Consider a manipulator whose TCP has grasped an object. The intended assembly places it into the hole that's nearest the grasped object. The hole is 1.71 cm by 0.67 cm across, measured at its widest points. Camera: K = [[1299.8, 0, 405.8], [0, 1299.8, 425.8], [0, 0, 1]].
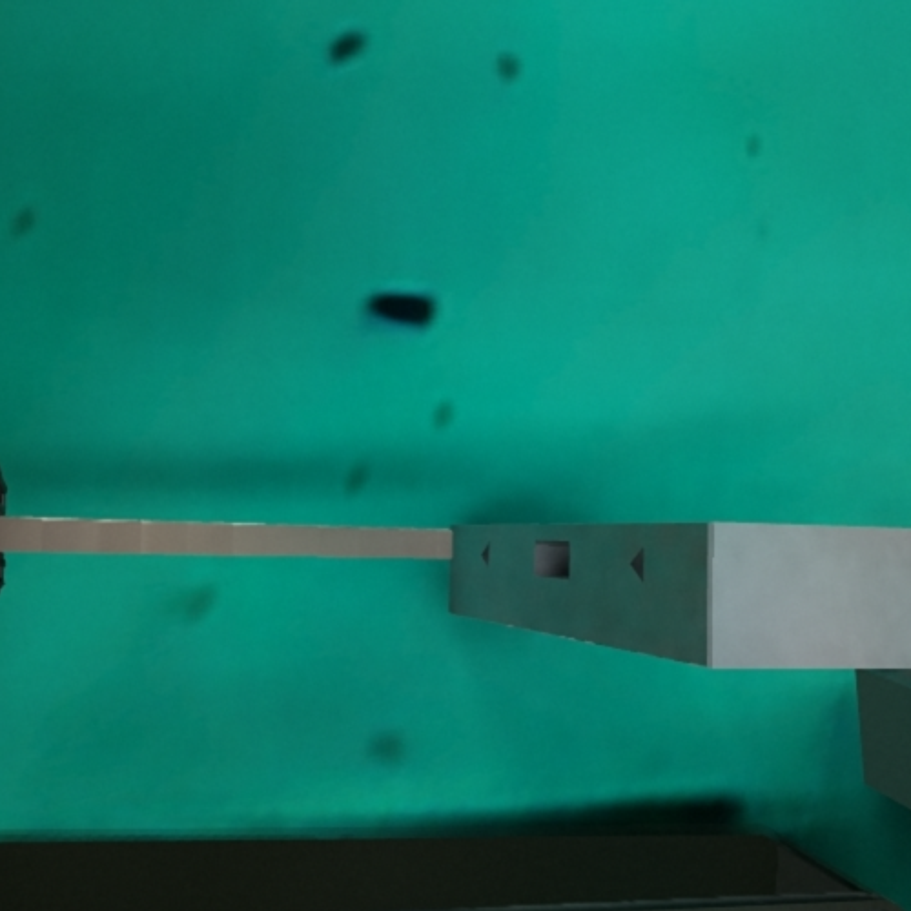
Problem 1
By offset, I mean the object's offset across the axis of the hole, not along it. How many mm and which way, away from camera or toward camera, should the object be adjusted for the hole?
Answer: 3 mm away from the camera.

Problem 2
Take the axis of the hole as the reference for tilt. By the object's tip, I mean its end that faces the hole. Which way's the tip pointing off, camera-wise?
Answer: Away from the camera.

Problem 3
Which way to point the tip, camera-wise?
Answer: Toward the camera.

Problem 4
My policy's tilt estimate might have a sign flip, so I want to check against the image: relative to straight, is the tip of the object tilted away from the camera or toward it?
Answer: The tip is tilted away from the camera.

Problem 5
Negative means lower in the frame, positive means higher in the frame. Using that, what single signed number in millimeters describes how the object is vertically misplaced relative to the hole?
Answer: +2 mm
